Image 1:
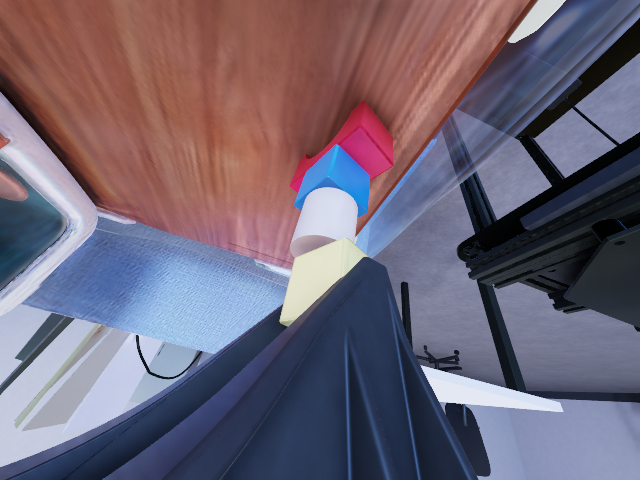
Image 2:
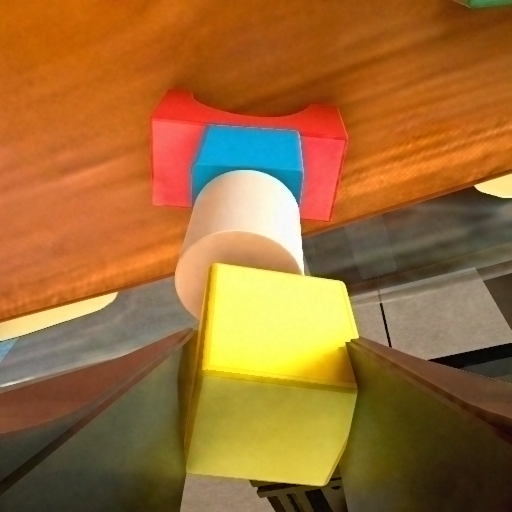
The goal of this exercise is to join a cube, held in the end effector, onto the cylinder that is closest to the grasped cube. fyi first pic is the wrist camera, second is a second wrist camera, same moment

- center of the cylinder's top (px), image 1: (320, 255)
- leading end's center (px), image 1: (340, 264)
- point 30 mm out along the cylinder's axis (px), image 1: (306, 322)
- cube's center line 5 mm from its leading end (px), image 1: (339, 275)
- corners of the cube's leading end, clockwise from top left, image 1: (293, 257), (346, 234), (388, 272), (336, 286)
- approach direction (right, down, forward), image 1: [0.18, -0.78, 0.59]
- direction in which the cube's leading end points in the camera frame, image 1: [0.13, -0.79, 0.60]
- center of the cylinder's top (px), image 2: (239, 286)
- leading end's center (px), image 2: (264, 323)
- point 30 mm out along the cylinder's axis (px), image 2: (228, 396)
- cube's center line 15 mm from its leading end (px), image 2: (266, 376)
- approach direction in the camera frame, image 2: [0.03, -0.56, 0.82]
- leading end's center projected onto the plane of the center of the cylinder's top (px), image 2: (265, 313)
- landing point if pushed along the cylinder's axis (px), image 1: (341, 258)
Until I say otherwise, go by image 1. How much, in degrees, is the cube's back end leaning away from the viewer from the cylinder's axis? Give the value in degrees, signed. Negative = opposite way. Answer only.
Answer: 0
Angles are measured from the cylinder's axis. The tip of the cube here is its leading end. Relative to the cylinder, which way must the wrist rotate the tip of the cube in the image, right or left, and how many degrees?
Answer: Right, 3 degrees
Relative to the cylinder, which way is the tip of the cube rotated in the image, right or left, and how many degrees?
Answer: Left, 3 degrees
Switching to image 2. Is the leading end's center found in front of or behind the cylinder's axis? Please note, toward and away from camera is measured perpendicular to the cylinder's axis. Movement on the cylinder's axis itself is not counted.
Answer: behind
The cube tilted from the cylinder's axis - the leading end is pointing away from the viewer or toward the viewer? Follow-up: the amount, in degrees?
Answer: 2° toward
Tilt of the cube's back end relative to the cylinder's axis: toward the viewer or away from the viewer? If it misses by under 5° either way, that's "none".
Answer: none
